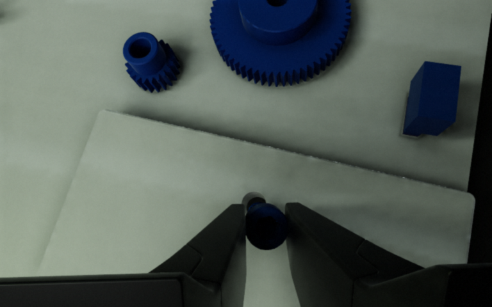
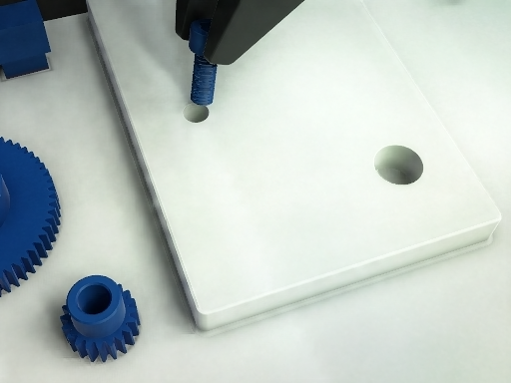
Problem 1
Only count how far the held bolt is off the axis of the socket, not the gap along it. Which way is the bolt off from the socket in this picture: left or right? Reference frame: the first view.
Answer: right
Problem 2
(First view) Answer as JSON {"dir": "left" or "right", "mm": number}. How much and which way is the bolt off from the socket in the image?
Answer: {"dir": "right", "mm": 2}
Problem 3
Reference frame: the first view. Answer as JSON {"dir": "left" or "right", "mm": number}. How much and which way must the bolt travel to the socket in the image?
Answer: {"dir": "left", "mm": 2}
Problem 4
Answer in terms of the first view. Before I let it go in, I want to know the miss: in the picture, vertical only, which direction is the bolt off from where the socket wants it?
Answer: Down
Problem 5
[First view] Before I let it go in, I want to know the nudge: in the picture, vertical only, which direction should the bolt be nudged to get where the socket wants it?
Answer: Up
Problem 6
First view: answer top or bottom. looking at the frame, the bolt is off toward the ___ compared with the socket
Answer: bottom
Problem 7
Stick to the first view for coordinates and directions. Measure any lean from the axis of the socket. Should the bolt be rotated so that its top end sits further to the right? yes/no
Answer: no
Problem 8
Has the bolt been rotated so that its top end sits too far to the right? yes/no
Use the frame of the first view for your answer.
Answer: yes
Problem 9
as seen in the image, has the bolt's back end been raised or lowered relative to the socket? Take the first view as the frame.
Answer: it's been lowered.
